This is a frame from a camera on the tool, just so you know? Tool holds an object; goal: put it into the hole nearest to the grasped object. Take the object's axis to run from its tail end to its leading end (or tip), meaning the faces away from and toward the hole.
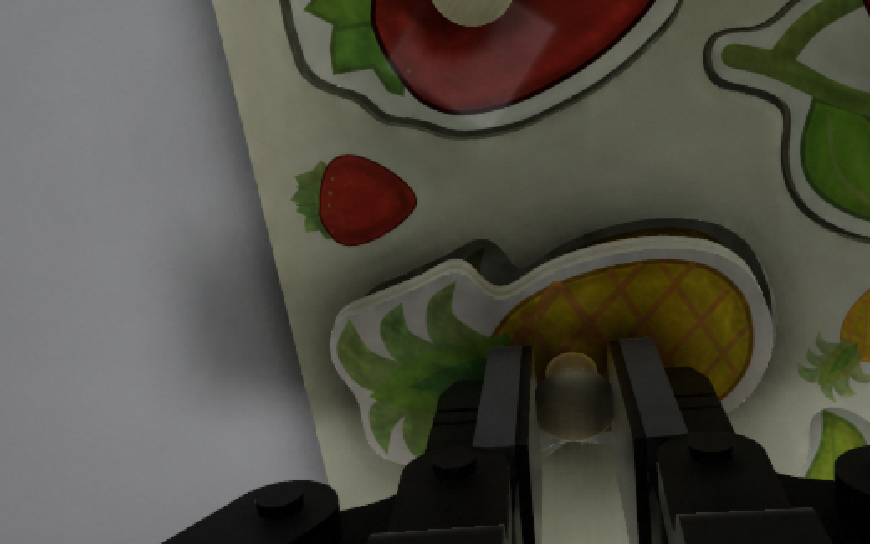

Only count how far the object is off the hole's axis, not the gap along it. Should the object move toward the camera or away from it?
away
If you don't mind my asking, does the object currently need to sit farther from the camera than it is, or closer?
farther
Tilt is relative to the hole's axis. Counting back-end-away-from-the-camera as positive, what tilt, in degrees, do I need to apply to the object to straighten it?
-16 degrees
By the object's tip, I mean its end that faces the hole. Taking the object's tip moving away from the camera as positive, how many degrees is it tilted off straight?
-16°
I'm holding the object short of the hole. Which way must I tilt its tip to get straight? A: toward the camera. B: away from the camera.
B
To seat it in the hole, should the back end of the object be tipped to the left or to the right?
right
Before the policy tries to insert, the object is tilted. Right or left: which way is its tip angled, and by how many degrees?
Right, 3 degrees
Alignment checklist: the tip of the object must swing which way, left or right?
left
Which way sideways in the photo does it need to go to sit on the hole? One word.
right
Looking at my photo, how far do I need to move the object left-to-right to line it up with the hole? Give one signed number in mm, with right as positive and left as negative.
+2.7 mm
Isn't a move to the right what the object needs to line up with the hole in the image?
Yes
